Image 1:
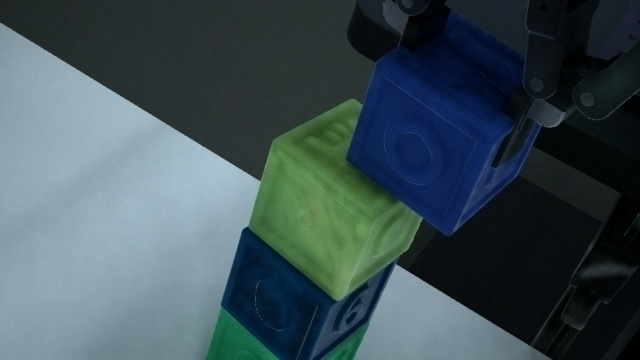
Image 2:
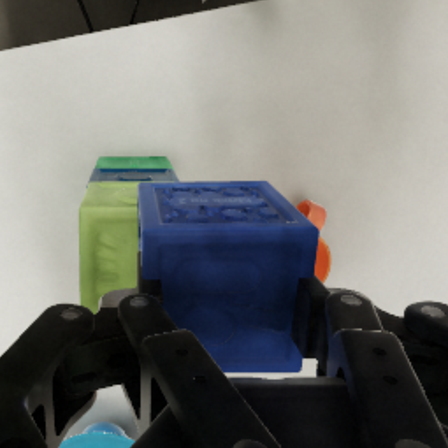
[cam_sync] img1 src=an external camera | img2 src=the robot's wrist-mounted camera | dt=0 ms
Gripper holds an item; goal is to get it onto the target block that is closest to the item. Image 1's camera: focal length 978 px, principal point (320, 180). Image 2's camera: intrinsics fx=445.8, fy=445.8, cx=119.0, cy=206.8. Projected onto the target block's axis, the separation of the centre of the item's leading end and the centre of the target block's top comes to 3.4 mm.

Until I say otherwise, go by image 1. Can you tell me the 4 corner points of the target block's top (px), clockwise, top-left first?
(273, 137), (352, 94), (448, 164), (373, 216)
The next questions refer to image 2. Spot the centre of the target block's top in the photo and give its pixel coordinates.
(139, 265)
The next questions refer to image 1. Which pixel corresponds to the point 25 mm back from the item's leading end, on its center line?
(449, 125)
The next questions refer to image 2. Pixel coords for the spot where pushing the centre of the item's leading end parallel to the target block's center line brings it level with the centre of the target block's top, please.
(199, 237)
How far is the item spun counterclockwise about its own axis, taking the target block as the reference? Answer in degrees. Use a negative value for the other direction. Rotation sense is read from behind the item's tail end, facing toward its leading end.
1
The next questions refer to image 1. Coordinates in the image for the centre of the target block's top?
(362, 151)
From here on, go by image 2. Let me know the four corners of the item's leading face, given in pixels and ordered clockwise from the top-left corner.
(137, 181), (269, 179), (257, 293), (138, 294)
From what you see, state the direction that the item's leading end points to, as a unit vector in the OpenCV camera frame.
[0.02, -0.33, 0.94]
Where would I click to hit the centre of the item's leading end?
(200, 239)
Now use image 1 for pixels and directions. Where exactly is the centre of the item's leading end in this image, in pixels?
(431, 169)
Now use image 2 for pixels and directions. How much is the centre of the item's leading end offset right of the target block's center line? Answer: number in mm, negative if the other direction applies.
29
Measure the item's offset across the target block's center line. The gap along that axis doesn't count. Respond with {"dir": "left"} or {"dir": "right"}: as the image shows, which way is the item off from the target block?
{"dir": "right"}
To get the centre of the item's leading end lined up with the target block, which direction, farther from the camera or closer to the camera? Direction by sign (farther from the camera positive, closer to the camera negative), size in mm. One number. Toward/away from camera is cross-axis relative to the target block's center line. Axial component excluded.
6
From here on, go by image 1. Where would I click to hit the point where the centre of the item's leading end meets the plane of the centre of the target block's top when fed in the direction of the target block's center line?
(429, 175)
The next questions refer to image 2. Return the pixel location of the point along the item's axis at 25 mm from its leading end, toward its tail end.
(210, 266)
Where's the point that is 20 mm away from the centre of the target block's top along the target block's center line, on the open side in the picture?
(140, 284)
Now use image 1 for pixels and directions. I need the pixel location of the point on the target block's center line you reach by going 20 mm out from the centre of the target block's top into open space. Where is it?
(376, 114)
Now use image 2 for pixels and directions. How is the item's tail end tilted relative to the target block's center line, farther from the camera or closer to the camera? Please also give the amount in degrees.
4° farther
